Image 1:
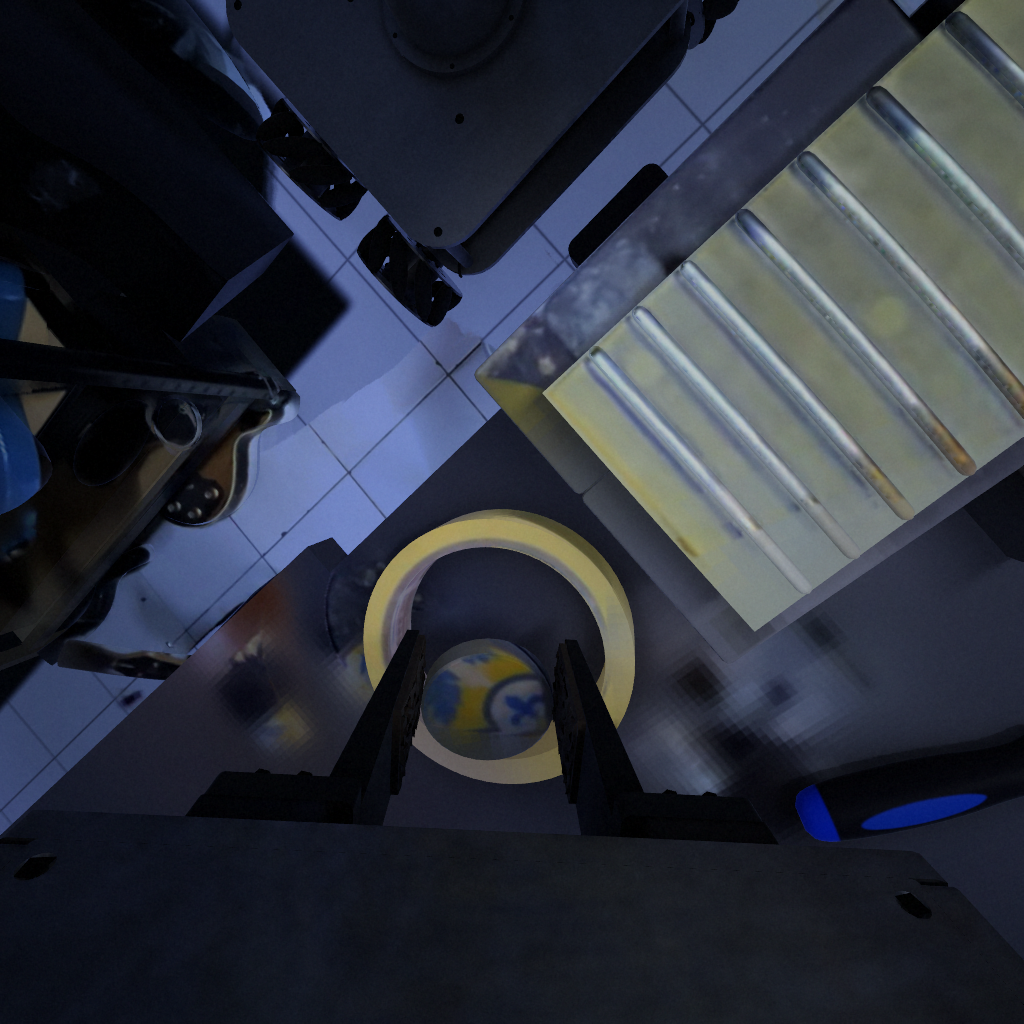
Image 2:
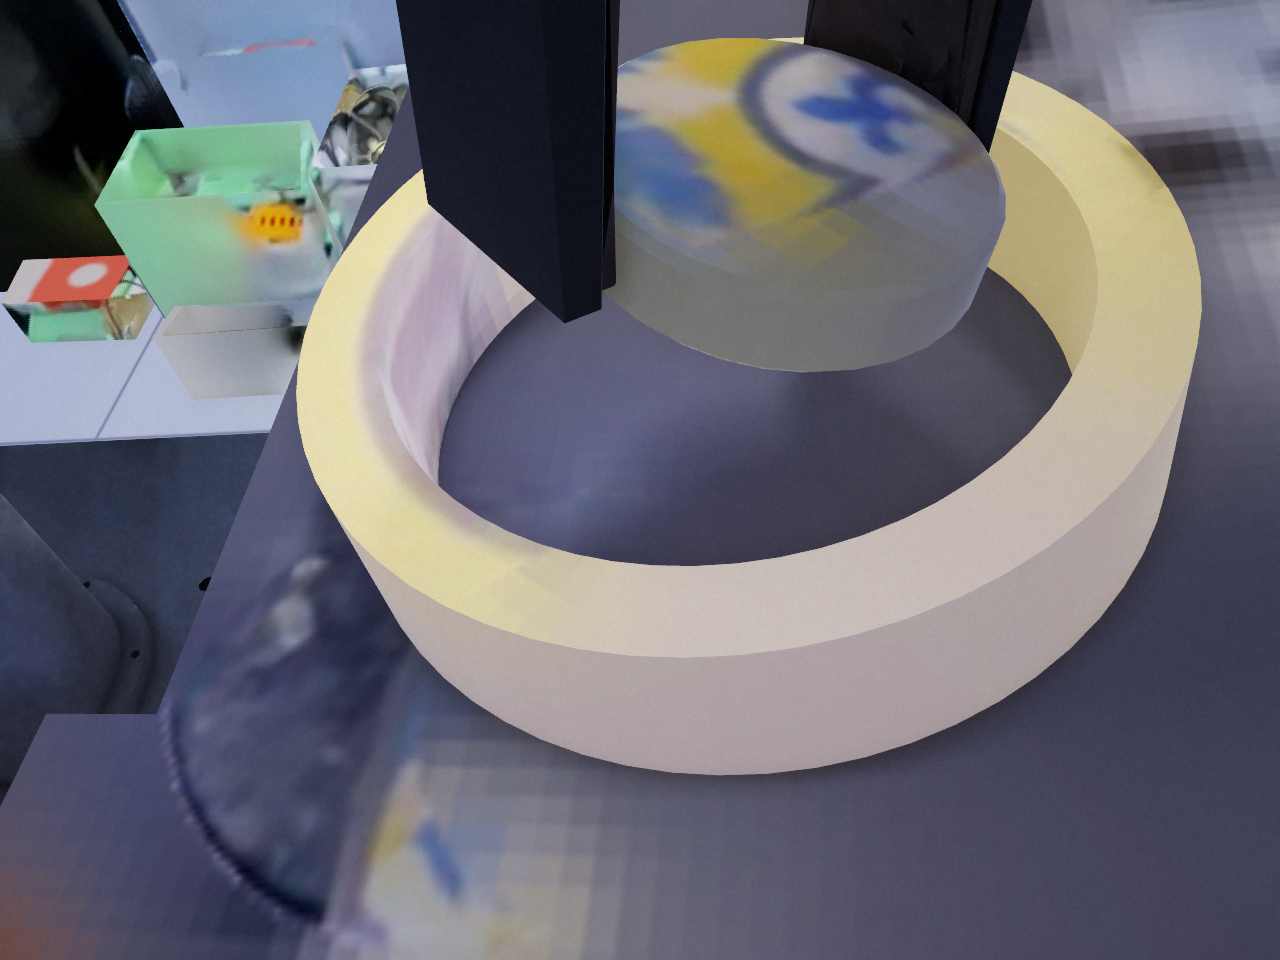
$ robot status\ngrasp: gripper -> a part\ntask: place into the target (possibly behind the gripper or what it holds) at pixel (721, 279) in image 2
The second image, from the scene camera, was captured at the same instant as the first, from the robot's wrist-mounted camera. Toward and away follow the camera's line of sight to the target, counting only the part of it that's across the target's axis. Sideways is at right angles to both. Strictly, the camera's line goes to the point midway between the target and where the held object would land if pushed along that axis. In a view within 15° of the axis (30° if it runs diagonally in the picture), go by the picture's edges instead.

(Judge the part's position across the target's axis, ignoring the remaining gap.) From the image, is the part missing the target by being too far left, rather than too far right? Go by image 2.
No

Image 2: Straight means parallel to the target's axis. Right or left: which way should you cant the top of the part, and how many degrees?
Left, 17 degrees

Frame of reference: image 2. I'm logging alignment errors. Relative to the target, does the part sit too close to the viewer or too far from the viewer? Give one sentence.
It sits too close to the viewer.

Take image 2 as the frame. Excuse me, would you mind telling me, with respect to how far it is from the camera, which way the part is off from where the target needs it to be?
Too near the camera

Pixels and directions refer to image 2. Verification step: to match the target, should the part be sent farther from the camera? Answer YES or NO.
YES
